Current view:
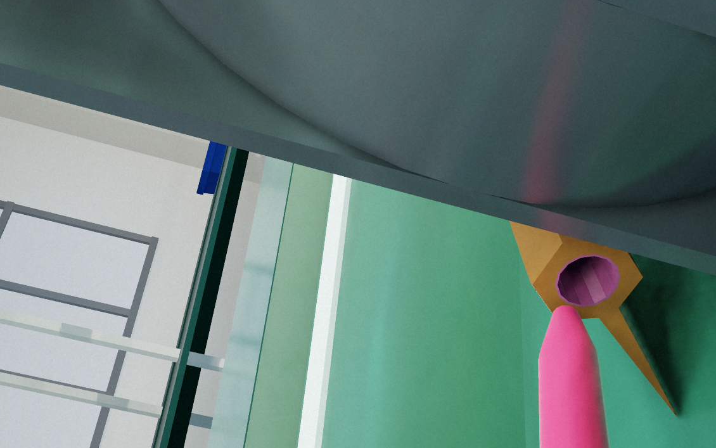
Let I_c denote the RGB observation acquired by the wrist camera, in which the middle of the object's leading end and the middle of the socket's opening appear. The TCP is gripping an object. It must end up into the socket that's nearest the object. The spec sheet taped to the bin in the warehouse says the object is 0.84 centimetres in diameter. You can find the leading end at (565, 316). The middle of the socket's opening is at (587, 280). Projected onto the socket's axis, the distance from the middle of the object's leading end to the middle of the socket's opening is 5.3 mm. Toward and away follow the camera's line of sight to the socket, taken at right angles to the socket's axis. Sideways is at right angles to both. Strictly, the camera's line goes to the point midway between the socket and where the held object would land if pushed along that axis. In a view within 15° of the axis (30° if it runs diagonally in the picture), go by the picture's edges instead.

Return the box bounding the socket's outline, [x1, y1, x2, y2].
[557, 256, 617, 304]
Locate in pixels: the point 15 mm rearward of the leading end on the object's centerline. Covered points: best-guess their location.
(569, 375)
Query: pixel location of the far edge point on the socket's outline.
(596, 302)
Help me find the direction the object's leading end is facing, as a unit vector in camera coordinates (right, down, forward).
[0.19, -0.42, 0.89]
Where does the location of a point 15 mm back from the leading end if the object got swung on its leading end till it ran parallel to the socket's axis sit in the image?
(591, 383)
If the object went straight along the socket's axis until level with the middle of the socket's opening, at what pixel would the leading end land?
(557, 295)
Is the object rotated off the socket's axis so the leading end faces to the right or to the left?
right
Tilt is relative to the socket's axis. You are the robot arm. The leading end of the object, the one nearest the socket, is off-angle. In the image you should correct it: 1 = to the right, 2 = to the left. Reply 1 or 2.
2
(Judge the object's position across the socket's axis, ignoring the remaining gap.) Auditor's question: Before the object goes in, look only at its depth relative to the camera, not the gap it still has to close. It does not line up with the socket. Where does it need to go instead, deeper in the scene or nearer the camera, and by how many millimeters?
Nearer the camera, 0.7 mm
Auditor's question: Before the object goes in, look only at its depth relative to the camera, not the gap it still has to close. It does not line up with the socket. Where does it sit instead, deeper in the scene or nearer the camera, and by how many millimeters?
Deeper in the scene, 0.7 mm
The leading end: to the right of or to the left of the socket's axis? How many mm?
5.2 mm left
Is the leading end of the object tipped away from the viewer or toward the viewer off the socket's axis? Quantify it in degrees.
9° away
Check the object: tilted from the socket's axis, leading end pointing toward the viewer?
no
